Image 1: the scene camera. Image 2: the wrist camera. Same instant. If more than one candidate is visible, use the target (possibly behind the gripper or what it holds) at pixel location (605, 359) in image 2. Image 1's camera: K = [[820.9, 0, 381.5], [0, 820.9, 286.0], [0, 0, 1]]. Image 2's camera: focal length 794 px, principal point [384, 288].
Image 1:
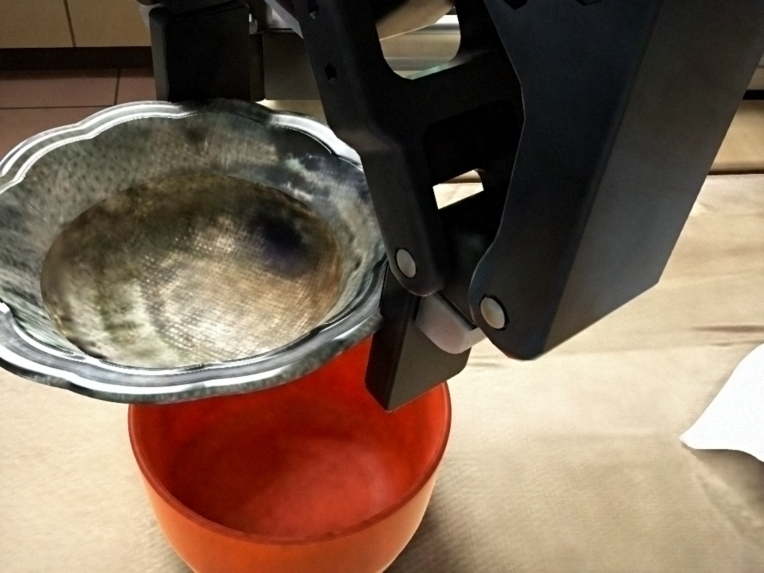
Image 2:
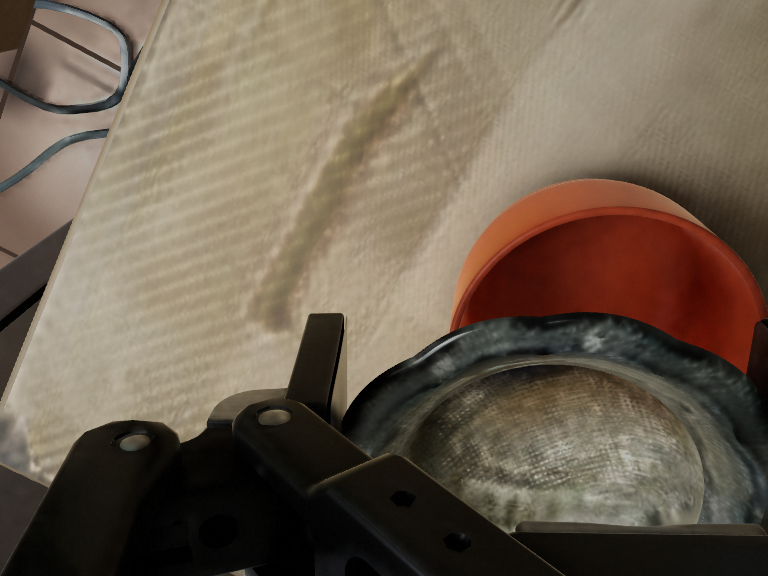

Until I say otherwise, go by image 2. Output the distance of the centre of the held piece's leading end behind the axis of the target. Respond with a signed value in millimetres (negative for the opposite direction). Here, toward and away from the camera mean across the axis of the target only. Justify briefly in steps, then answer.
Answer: Image 2: leading end at [541, 452], target at [605, 359]
Image 1: leading end at [200, 320], target at [292, 396]
Let g be the gap along the axis, d the offset away from image 2's camera, and s the offset to the right in image 2
s ≈ -19.4 mm
In image 2 it looks 14.8 mm out along the axis: 0.49 g + 0.87 d + 0.09 s = 14.8
In image 1 it looks 16.9 mm out along the axis: 0.61 g - 0.61 d - 0.51 s = 16.9
Solving: g = 19.5 mm, d = 8.0 mm
Final answer: 8.0
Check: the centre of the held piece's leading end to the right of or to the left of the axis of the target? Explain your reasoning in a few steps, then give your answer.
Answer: Leading end at [541, 452], target at [605, 359]
Gap along the axis ≈ 19.7 mm
Pushed straight in, it lands at [532, 406]
Its miss has a component of 82.5 px to the left
Scale that way ≈ 4.25 px/mm
Offset = 82.5 / 4.25 = 19.4 mm
Final answer: Left
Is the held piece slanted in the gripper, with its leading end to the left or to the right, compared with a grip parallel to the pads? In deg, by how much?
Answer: Right, 4°
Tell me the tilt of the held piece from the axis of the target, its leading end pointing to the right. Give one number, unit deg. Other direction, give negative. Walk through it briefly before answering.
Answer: Leading end at [541, 452]
20 mm back along its center line: [549, 509]
If it were straight, that would be at [551, 510]
The difference has a component of 1.2 px to the left
At about 5.09 px/mm, that's 1.2 / 5.09 = 0.2 mm
Its back end leans asin(0.2 / 20) = 1° that way, so its leading end points to the right
Final answer: 1
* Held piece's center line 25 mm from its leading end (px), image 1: [190, 233]
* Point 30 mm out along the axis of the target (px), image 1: [292, 307]
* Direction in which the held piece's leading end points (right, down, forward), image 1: [-0.07, 0.72, 0.69]
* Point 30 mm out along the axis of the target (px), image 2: [631, 428]
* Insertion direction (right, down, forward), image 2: [0.08, -0.38, 0.92]
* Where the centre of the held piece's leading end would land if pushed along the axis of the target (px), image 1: [207, 376]
